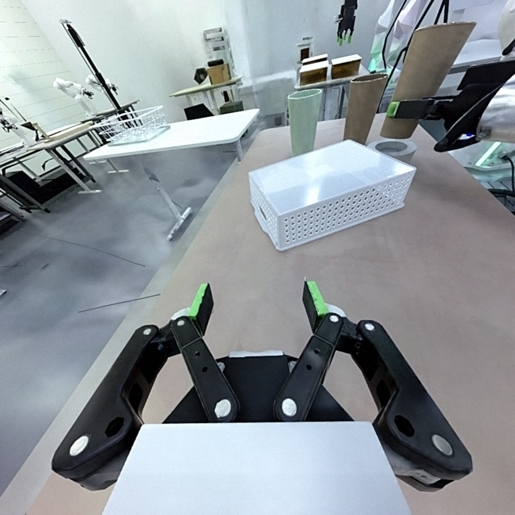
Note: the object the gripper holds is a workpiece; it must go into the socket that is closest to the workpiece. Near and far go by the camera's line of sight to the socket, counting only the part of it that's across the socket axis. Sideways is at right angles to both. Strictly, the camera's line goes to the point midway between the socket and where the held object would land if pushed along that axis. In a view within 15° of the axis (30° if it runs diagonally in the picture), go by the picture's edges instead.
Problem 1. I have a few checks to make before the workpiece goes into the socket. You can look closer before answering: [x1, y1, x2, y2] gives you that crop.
[295, 0, 515, 220]
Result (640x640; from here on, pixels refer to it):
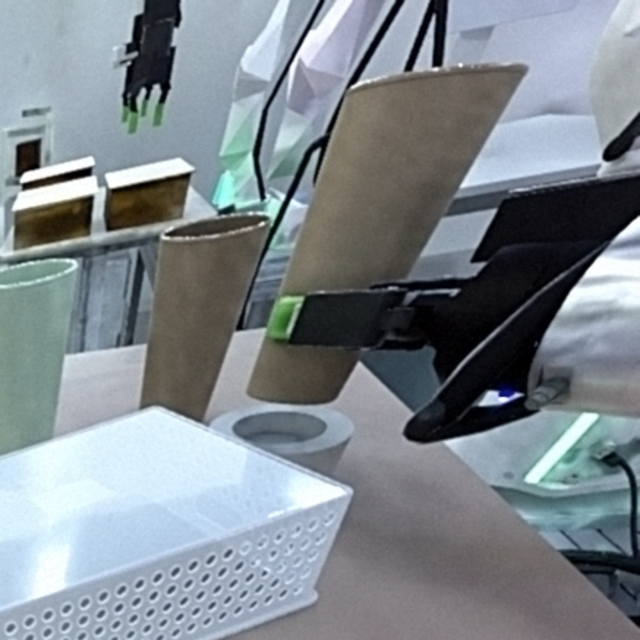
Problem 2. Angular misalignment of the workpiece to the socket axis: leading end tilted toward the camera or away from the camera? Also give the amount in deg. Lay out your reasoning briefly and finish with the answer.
If it were straight, the workpiece would be seen about 72° from end-on
It's seen about 81° from end-on
Its rear end leans 81 - 72 = 9° away from the camera, so its leading end points toward the camera
Answer: 9° toward
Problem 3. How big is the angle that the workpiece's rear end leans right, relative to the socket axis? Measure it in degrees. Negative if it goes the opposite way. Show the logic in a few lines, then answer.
Leading end at [288, 397]
50 mm back along its center line: [324, 318]
If it were straight, that would be at [318, 320]
The difference has a component of 5.7 px right
At about 1.6 px/mm, that's 5.7 / 1.6 = 3.6 mm
Its rear end leans asin(3.6 / 50) = 4° that way, so its leading end points left
Answer: 4
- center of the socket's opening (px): [278, 426]
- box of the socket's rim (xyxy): [231, 411, 326, 443]
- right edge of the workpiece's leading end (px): [335, 400]
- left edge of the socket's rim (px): [232, 425]
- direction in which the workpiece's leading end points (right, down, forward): [0.03, 0.70, 0.71]
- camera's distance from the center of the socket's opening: 62.1 cm
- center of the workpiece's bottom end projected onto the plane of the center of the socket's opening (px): [276, 428]
